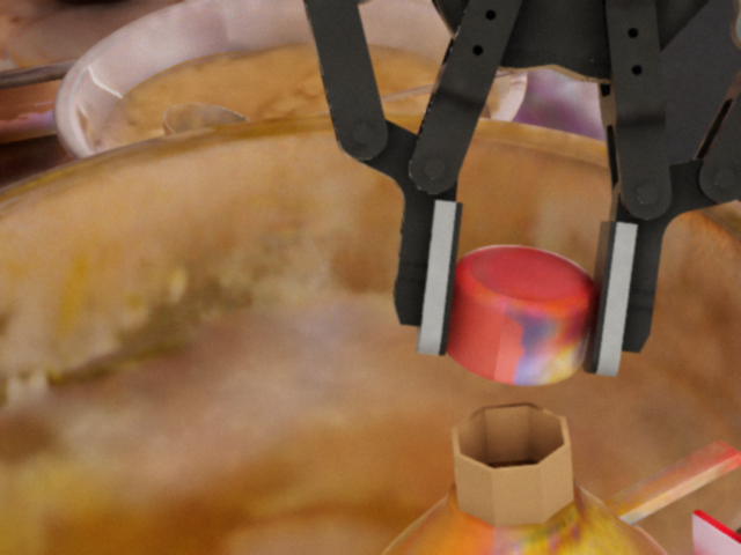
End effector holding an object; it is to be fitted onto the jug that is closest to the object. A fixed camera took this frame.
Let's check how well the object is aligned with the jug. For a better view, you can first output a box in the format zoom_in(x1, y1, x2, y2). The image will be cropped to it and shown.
zoom_in(350, 200, 660, 510)
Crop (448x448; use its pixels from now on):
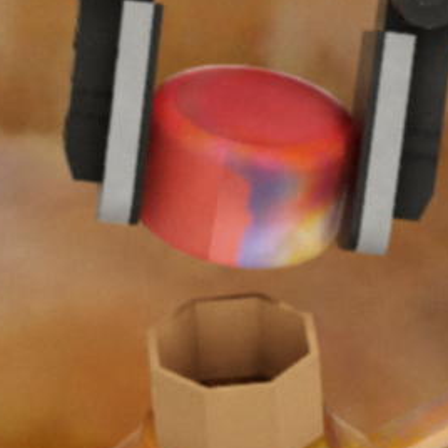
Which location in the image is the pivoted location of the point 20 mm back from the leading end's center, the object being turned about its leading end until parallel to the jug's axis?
[229, 121]
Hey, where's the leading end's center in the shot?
[235, 219]
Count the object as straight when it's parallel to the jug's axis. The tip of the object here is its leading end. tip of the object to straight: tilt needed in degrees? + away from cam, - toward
+4°
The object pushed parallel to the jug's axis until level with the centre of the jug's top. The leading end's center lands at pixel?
[237, 262]
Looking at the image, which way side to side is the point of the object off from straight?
Left
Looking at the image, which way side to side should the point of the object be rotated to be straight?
Right
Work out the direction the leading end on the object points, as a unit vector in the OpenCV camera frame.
[-0.12, 0.88, 0.46]
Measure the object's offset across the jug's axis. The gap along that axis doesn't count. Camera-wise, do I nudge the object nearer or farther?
nearer
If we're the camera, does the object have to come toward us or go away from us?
toward us
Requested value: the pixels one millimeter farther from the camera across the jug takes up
3.4
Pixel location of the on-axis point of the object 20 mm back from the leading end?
[251, 117]
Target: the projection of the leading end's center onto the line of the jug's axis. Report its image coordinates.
[229, 298]
